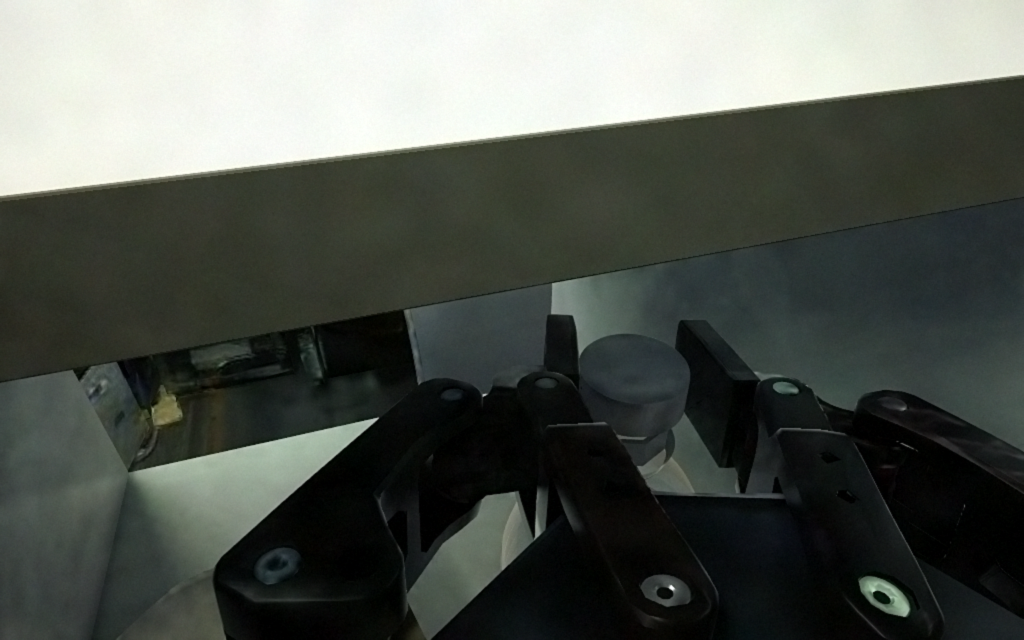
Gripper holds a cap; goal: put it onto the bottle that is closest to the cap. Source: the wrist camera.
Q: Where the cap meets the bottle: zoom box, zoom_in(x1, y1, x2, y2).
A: zoom_in(540, 290, 720, 470)
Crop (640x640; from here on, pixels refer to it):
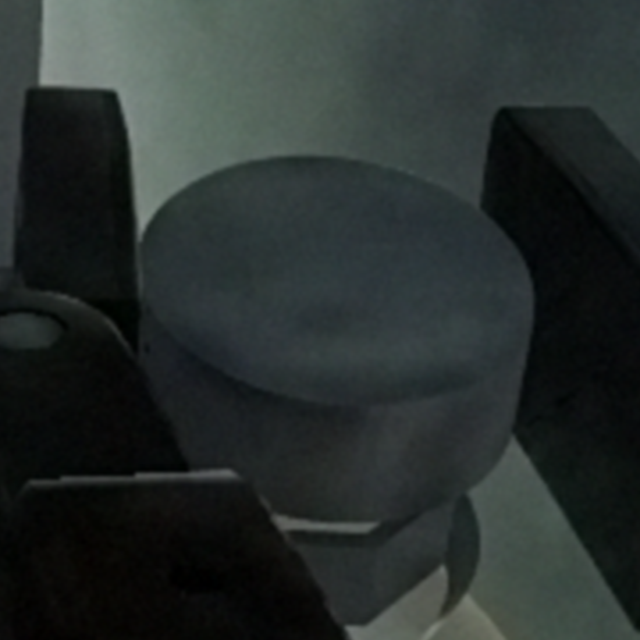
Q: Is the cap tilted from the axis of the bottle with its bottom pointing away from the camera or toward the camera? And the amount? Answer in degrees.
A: 0°
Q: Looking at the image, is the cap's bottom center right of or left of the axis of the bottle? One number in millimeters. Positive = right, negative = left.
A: 0.7
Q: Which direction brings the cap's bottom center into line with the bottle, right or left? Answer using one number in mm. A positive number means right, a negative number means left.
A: -0.7
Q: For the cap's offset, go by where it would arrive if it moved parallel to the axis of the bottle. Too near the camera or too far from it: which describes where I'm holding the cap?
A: Too far from it.
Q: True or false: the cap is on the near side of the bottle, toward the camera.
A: False
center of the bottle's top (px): (300, 437)
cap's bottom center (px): (317, 387)
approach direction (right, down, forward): [0.01, 0.82, 0.58]
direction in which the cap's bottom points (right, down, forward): [0.01, 0.82, 0.58]
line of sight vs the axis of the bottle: 47°
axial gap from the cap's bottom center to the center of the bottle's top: 1.3 mm
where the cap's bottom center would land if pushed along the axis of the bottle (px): (316, 400)
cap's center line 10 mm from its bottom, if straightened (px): (331, 281)
